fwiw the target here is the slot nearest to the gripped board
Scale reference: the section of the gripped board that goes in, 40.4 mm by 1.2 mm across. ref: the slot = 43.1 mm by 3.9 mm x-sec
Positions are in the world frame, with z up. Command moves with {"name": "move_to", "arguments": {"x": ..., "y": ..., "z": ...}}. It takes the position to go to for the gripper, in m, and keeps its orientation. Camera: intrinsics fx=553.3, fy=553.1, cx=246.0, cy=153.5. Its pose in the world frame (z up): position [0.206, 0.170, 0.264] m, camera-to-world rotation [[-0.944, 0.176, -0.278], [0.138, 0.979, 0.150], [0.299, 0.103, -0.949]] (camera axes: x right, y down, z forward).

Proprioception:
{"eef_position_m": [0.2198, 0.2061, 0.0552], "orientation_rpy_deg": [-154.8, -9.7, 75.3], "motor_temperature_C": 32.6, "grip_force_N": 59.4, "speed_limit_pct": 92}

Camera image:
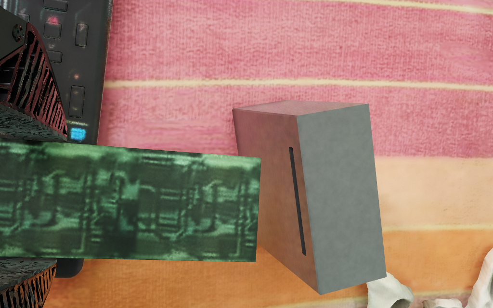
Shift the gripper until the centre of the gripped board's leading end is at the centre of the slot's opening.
{"name": "move_to", "arguments": {"x": 0.2056, "y": 0.2047, "z": 0.0615}}
